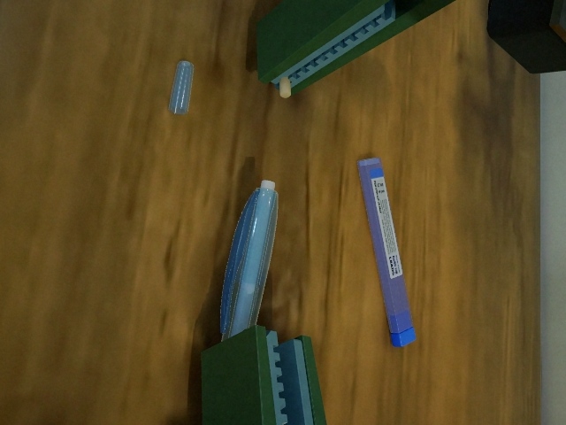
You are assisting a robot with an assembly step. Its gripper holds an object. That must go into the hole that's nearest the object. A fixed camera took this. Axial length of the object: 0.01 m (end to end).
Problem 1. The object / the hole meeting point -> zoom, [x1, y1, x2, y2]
[220, 40, 370, 190]
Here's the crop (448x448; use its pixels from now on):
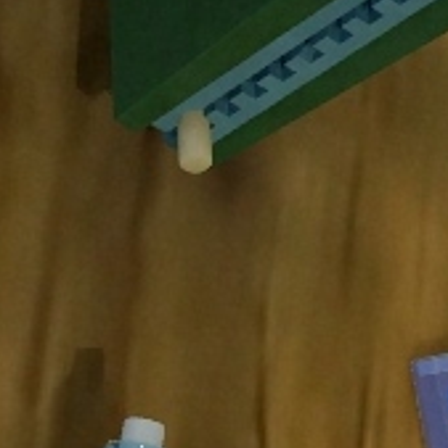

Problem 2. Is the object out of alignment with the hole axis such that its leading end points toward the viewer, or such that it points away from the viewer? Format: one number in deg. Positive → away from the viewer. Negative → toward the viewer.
-15

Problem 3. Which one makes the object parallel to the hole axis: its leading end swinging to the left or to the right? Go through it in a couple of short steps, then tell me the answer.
Leading end at [195, 164]
10 mm back along its center line: [191, 90]
If it were straight, that would be at [212, 79]
The difference has a component of 18.6 px to the left
At about 9.17 px/mm, that's 18.6 / 9.17 = 2.0 mm
Its tail end leans asin(2.0 / 10) = 12° that way, so its leading end points to the right
So: Left

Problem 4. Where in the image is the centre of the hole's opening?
[144, 424]

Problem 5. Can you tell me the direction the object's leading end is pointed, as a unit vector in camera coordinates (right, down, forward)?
[0.05, 0.90, -0.43]

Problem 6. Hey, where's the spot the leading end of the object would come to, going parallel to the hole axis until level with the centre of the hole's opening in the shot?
[145, 426]

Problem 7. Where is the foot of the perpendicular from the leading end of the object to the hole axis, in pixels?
[195, 160]
